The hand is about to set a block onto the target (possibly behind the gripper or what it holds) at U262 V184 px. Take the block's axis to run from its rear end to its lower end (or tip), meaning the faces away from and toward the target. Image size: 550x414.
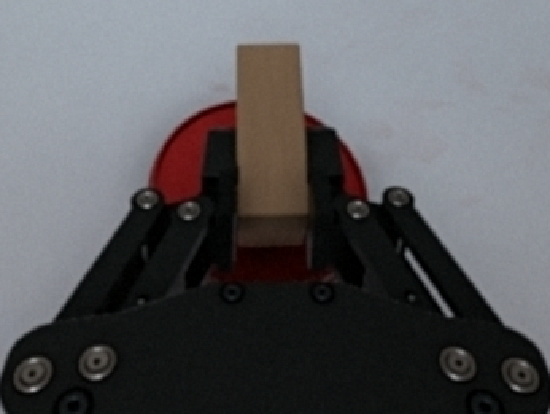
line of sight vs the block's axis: 19 degrees
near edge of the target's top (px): (233, 287)
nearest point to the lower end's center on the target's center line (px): (267, 165)
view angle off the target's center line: 35 degrees
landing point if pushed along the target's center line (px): (262, 182)
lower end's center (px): (267, 163)
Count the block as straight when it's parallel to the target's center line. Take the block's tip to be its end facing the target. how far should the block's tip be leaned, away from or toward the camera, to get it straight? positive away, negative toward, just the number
-18°
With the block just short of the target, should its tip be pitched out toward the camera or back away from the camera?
Out toward the camera
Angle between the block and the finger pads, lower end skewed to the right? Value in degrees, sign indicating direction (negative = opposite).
0
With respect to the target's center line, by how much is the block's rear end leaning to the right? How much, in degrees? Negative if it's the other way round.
-4
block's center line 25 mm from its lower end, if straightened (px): (283, 105)
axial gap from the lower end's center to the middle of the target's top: 9 mm
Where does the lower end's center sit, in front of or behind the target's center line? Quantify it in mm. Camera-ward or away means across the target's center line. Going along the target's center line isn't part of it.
behind, 1 mm
